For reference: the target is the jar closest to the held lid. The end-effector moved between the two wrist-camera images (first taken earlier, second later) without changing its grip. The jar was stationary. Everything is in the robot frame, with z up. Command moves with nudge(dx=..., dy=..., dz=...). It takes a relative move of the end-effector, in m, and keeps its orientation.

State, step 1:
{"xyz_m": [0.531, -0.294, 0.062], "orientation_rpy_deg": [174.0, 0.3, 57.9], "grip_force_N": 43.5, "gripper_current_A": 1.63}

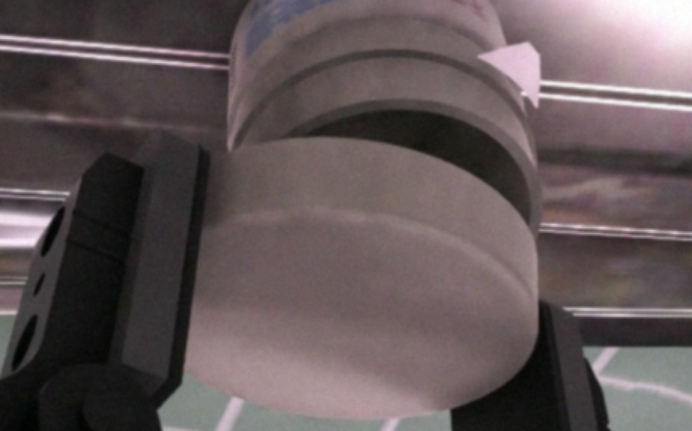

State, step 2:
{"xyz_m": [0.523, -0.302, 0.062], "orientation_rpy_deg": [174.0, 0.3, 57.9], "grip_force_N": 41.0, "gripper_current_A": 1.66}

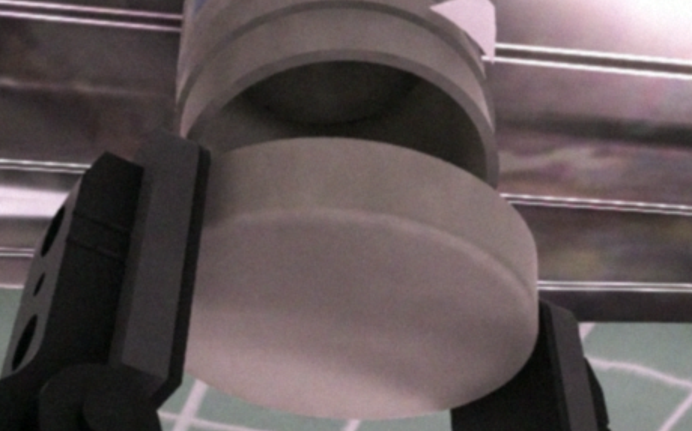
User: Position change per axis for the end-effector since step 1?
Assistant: [-0.008, -0.008, 0.000]

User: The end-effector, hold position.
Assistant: nudge(dx=0.000, dy=0.000, dz=0.000)
